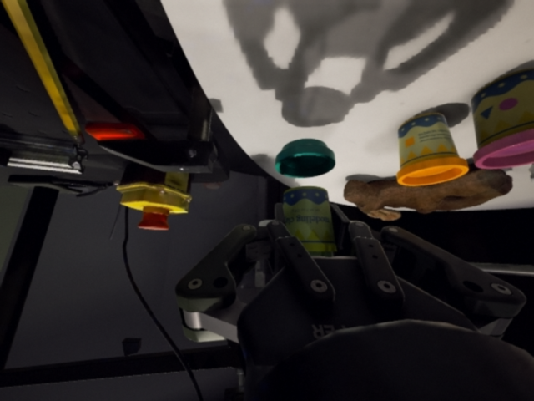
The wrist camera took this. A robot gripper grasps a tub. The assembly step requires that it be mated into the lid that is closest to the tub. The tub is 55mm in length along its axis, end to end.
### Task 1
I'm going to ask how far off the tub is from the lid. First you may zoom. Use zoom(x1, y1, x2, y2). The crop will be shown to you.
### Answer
zoom(230, 160, 370, 300)
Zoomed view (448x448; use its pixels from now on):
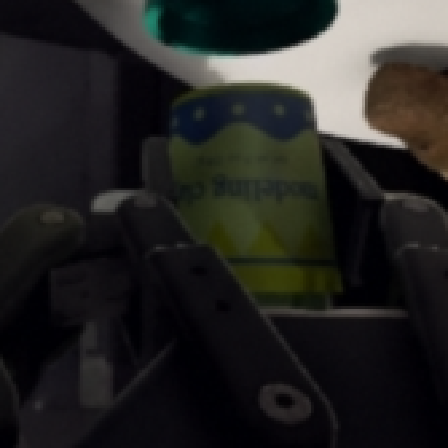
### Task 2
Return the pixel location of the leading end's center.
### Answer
x=240, y=103
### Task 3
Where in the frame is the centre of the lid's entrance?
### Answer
x=238, y=22
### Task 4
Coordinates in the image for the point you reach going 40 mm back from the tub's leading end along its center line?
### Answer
x=246, y=254
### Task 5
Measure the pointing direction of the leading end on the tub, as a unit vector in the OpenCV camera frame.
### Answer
[0.01, -0.97, 0.25]
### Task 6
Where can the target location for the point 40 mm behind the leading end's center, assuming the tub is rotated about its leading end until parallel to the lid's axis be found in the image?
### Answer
x=244, y=254
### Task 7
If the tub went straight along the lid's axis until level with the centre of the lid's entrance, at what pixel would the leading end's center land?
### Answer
x=238, y=31
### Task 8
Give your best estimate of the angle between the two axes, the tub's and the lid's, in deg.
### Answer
1°
